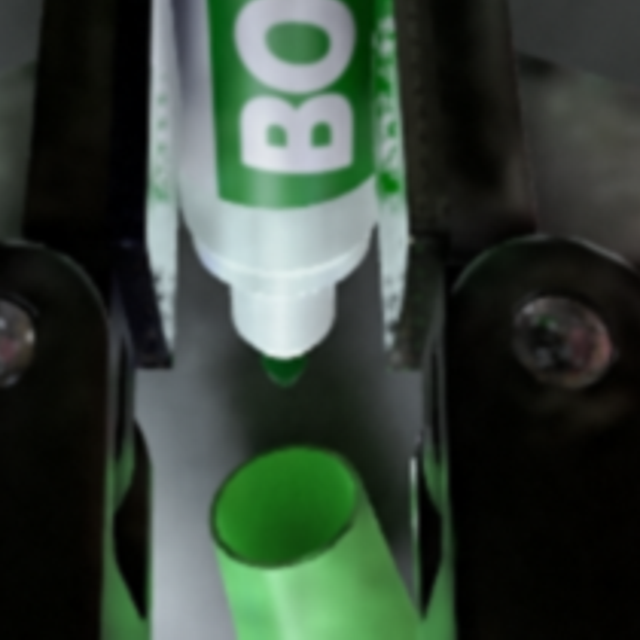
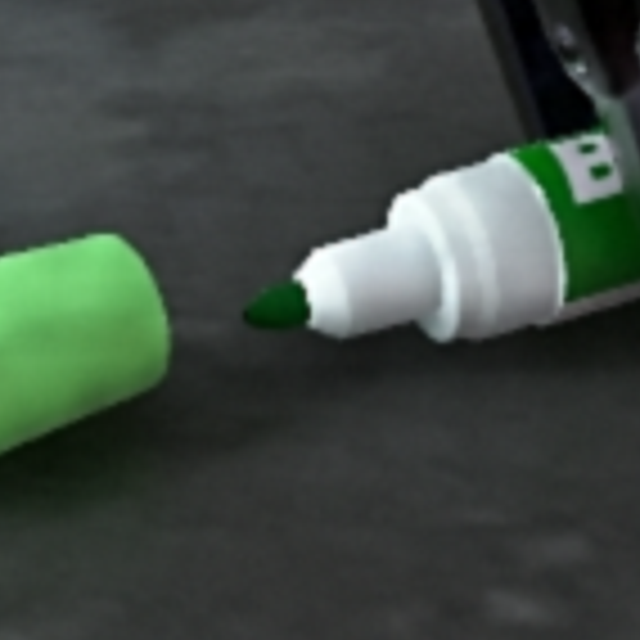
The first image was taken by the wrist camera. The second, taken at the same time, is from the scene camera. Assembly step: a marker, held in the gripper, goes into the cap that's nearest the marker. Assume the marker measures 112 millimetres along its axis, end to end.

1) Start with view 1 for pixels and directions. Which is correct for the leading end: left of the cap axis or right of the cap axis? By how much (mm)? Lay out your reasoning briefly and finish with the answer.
Leading end at (284, 380), cap at (284, 503)
Gap along the axis ≈ 12.3 mm
Pushed straight in, it lands at (314, 474)
Its miss has a component of 37.4 px right
Scale that way ≈ 10.34 px/mm
Offset = 37.4 / 10.34 = 3.6 mm
Answer: 3.6 mm right
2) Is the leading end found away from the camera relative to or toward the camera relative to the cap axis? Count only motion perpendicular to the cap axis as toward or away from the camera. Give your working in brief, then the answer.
View 1: leading end at (284, 380), cap at (284, 503)
View 2: leading end at (245, 317), cap at (124, 311)
Let g be the gap along the axis, d the offset away from view 1's camera, and s the offset to the right in view 1
s ≈ 3.6 mm
In view 1 it looks 10.2 mm out along the axis: 0.7 g + 0.71 d - 0.01 s = 10.2
In view 2 it looks 11.0 mm out along the axis: 0.88 g - 0.38 d + 0.28 s = 11.0
Solving: g = 12.3 mm, d = 2.3 mm
Answer: Away
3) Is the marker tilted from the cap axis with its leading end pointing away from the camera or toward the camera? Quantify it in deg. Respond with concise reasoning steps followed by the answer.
If it were straight, the marker would be seen about 49° from end-on
It's seen about 40° from end-on
Its tail end leans 49 - 40 = 9° toward the camera, so its leading end points away from the camera
Answer: 9° away
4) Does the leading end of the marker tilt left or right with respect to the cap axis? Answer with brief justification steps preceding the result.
Leading end at (284, 380)
30 mm back along its center line: (279, 135)
If it were straight, that would be at (201, 117)
The difference has a component of 66.6 px right
At about 11.95 px/mm, that's 66.6 / 11.95 = 5.6 mm
Its tail end leans asin(5.6 / 30) = 11° that way, so its leading end points left
Answer: Left
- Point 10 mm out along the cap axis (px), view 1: (259, 427)
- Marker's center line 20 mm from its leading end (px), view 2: (429, 265)
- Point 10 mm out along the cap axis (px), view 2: (211, 282)
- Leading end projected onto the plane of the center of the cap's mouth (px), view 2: (140, 354)
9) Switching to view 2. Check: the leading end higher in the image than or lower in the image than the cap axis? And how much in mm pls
4.3 mm lower
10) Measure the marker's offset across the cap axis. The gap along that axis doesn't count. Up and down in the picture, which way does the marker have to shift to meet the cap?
Up
